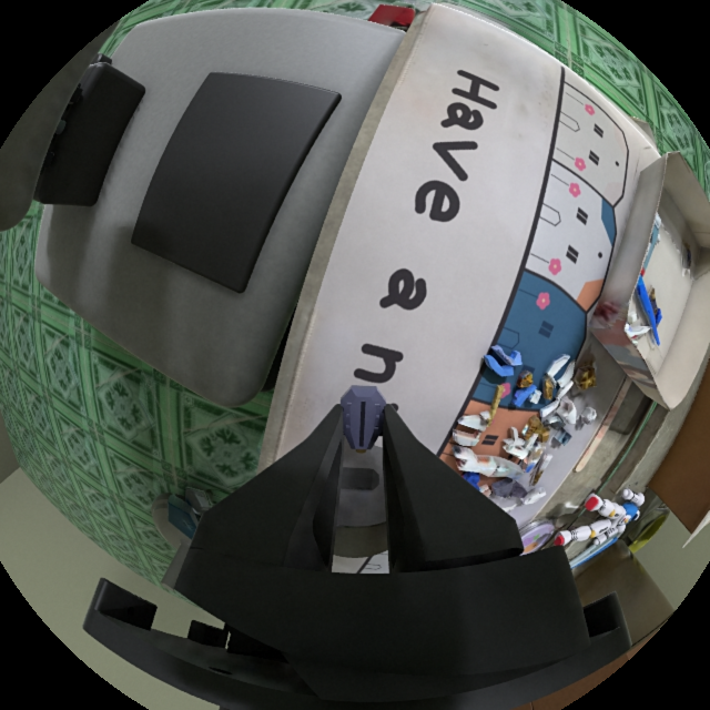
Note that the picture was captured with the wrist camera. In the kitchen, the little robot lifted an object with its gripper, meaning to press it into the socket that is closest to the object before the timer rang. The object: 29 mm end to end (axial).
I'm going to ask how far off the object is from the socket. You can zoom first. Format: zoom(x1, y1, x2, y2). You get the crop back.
zoom(270, 380, 460, 570)
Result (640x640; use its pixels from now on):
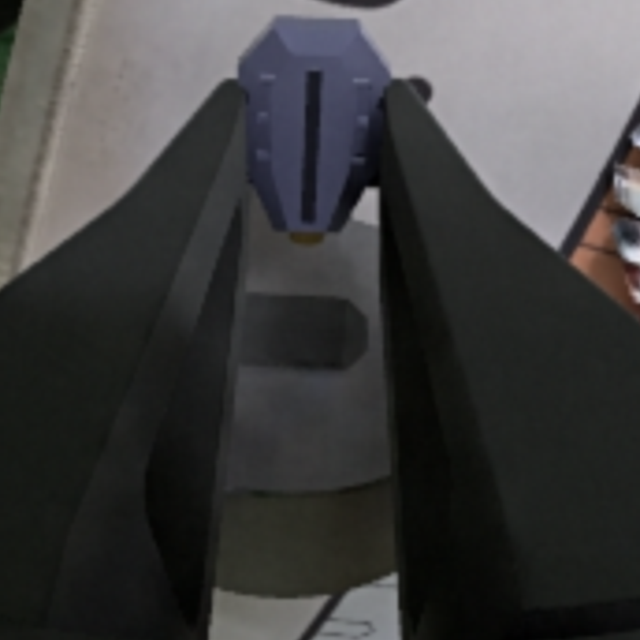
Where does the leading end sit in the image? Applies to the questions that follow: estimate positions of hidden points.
[306, 235]
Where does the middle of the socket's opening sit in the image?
[288, 329]
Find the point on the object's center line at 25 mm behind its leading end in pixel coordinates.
[315, 52]
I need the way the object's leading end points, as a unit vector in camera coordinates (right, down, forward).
[-0.03, 0.97, 0.22]
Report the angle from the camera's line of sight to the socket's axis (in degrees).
47 degrees
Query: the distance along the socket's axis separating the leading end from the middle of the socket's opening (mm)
19.0 mm
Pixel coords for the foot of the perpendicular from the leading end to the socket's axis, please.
[292, 222]
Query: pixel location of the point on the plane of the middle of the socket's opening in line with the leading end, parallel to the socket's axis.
[301, 343]
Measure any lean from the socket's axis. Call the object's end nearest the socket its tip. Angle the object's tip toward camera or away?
away
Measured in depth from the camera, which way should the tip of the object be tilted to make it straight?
Away from the camera
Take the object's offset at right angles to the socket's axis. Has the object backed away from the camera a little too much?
No
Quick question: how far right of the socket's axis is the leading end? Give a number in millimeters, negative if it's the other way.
1.9
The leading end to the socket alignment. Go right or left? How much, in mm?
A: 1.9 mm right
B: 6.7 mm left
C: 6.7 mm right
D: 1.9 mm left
D
